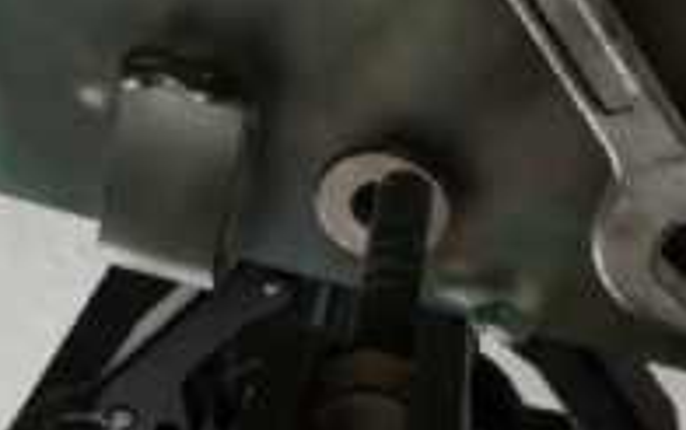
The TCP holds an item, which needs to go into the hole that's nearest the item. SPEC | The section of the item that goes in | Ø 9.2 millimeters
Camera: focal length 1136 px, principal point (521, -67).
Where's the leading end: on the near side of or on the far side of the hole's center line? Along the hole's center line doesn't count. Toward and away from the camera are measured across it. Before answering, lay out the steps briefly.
Leading end at (406, 188), hole at (383, 208)
Gap along the axis ≈ 2.7 mm
Pushed straight in, it lands at (409, 178)
Its miss has a component of 36.1 px to the near side
Scale that way ≈ 4.71 px/mm
Offset = 36.1 / 4.71 = 7.7 mm
So: near side

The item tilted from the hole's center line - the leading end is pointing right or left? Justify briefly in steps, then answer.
Leading end at (406, 188)
30 mm back along its center line: (382, 331)
If it were straight, that would be at (362, 326)
The difference has a component of 20.3 px right
At about 7.22 px/mm, that's 20.3 / 7.22 = 2.8 mm
Its rear end leans asin(2.8 / 30) = 5° that way, so its leading end points left
So: left

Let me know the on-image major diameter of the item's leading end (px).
56 px

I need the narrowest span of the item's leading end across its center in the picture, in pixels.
43 px

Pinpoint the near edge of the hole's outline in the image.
(391, 182)

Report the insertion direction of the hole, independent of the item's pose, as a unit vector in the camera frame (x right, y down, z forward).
[0.11, -0.44, 0.89]

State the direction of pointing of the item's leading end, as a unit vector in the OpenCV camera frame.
[0.02, -0.46, 0.89]

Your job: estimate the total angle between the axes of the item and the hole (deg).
5°
